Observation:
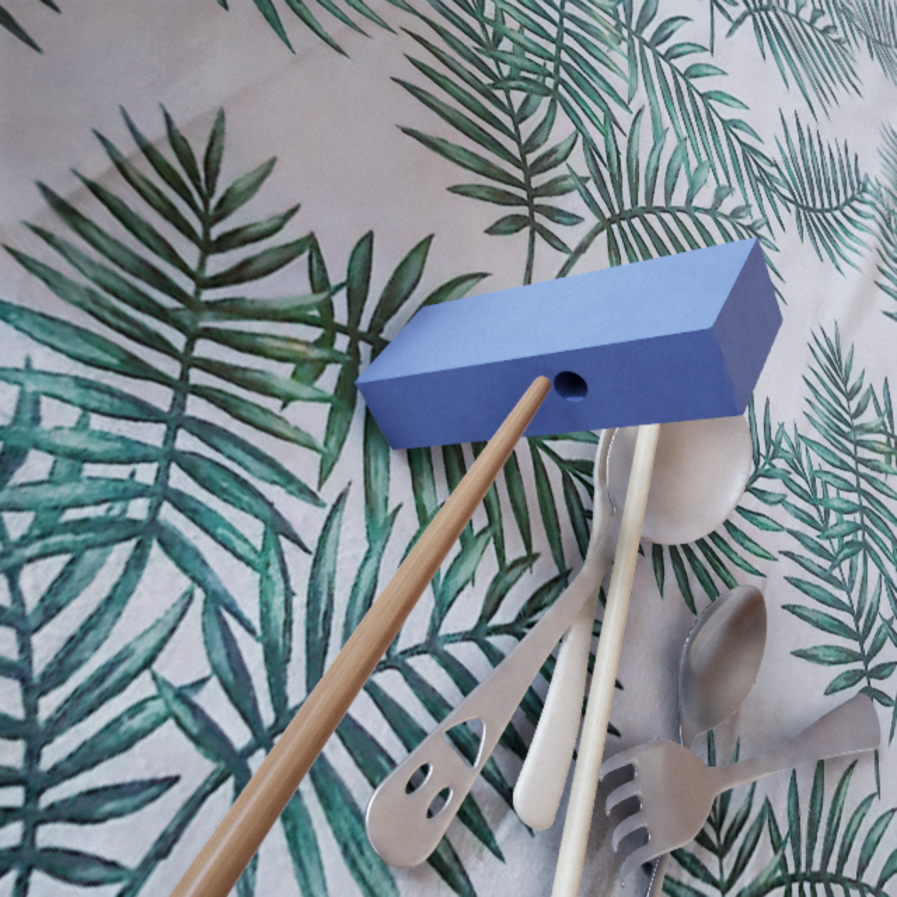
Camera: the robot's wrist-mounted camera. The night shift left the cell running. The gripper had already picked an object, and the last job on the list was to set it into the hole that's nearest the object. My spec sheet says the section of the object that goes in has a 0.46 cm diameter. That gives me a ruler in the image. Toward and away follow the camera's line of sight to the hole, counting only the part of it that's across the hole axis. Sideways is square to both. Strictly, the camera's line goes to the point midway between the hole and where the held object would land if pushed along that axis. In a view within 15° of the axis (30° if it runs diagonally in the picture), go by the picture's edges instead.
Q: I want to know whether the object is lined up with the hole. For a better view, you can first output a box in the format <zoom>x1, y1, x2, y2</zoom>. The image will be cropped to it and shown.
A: <zoom>460, 300, 640, 480</zoom>
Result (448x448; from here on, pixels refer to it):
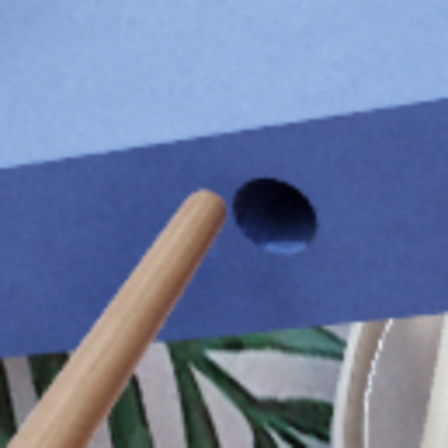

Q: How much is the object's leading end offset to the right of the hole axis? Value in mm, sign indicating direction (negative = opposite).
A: -4.9

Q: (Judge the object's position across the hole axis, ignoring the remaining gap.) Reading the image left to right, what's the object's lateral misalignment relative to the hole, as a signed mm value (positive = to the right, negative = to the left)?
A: -4.9 mm

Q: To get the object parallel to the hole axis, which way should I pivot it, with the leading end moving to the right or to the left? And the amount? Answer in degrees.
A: 0.2° right

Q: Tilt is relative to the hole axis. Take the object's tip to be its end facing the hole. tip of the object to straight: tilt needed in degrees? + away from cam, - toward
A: -4.5°

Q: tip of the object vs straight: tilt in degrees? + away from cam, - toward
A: +4.5°

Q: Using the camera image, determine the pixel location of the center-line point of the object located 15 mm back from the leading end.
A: (142,305)

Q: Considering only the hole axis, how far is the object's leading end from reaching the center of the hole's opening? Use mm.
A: 3.9 mm

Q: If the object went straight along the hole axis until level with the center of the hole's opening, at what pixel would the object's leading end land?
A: (227,178)

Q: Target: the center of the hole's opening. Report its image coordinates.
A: (274,216)

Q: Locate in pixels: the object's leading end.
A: (209,204)
